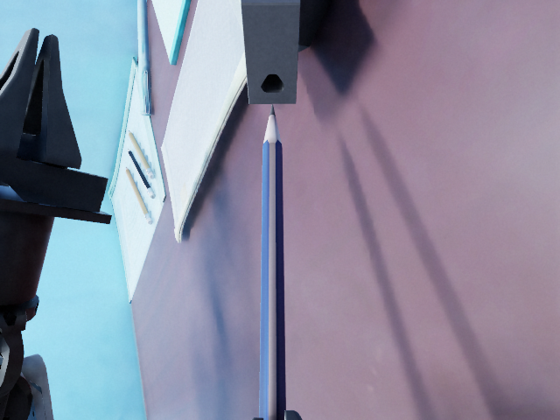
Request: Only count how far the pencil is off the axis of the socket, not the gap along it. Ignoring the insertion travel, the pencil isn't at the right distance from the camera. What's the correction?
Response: Bring it closer to the camera.
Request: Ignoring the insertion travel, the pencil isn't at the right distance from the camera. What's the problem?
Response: It's too far from the camera.
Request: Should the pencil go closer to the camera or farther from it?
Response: Closer
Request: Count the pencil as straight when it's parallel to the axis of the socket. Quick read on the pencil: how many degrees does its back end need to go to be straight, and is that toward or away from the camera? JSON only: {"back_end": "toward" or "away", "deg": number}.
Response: {"back_end": "toward", "deg": 8}
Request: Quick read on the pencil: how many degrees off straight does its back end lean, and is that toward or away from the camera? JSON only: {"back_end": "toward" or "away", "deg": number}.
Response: {"back_end": "away", "deg": 8}
